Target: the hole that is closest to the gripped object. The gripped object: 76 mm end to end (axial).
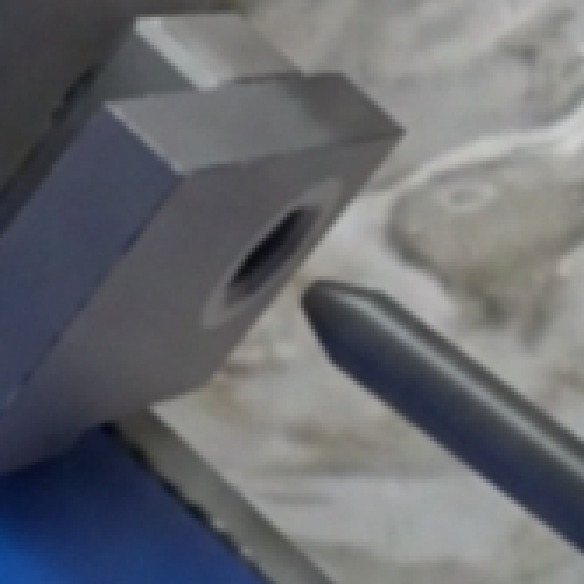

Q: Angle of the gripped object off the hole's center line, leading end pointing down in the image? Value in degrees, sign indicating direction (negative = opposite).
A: +6
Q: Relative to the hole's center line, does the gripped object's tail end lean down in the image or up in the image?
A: up
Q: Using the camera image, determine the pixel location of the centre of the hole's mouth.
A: (271, 253)
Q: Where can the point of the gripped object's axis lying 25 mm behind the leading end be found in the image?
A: (557, 477)
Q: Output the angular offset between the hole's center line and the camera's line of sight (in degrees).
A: 77°
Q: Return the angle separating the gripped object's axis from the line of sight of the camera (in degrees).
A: 76°
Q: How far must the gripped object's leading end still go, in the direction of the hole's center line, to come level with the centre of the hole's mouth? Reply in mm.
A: 4.6 mm
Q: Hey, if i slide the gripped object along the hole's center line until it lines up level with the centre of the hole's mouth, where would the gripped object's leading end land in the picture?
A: (267, 253)
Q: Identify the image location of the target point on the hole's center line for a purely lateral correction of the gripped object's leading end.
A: (312, 290)
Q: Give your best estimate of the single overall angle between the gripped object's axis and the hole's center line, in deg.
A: 6°
